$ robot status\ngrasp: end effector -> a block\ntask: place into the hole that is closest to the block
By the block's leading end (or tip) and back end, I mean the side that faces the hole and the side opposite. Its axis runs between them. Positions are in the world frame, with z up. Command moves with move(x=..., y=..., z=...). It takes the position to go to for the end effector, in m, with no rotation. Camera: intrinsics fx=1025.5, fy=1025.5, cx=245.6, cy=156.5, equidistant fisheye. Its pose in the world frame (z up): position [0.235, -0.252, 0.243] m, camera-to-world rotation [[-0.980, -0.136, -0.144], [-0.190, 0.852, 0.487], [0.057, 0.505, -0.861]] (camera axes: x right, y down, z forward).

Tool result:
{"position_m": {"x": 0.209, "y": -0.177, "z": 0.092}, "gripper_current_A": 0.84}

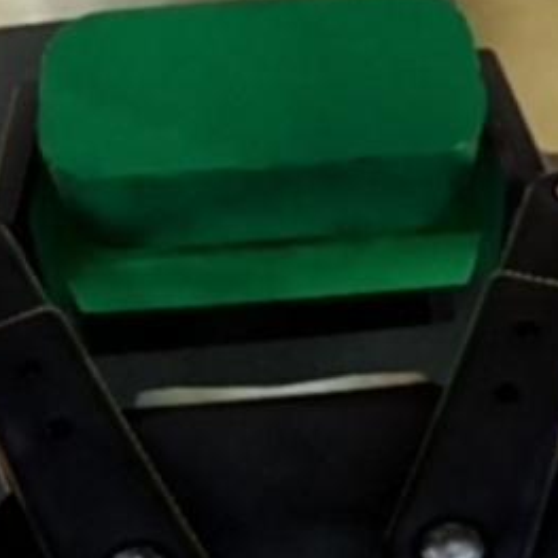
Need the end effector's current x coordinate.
0.209 m
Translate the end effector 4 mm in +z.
move(x=0.209, y=-0.177, z=0.096)
